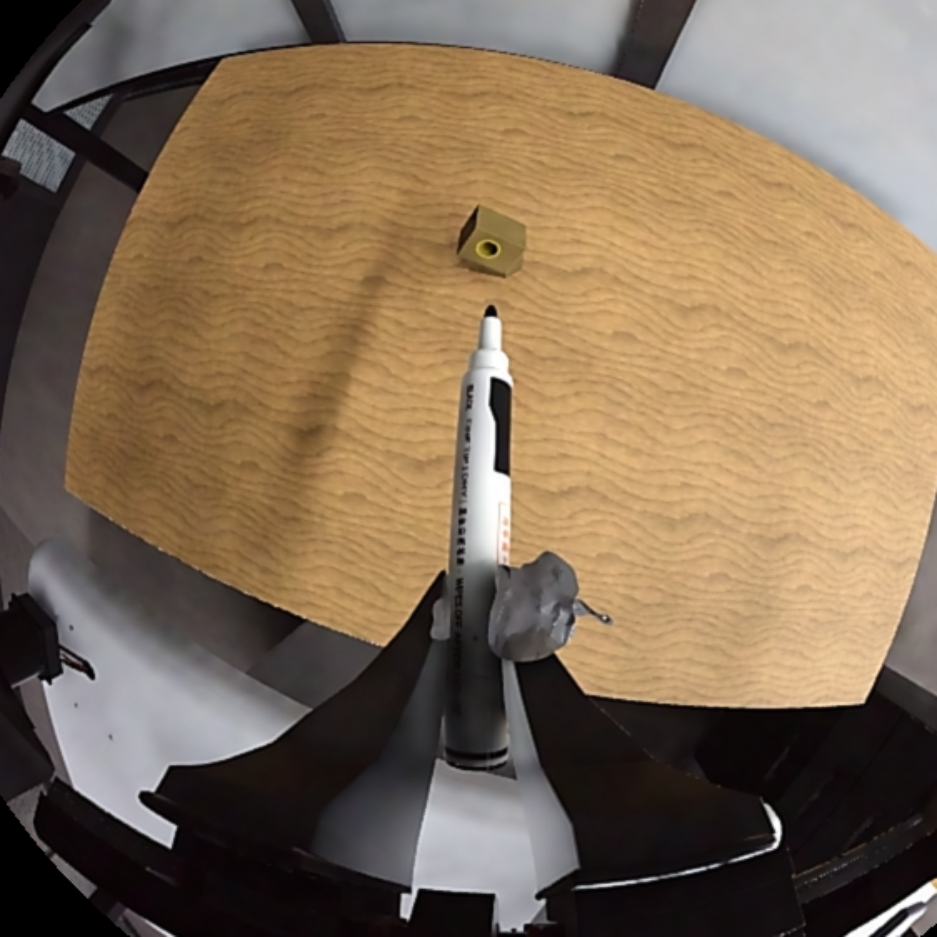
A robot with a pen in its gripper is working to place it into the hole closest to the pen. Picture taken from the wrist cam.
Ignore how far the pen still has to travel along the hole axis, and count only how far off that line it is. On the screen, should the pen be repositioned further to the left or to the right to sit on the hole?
It should be repositioned further to the left.
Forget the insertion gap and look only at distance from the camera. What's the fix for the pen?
Move it away from the camera.
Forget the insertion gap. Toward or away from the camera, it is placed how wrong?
Too much toward the camera
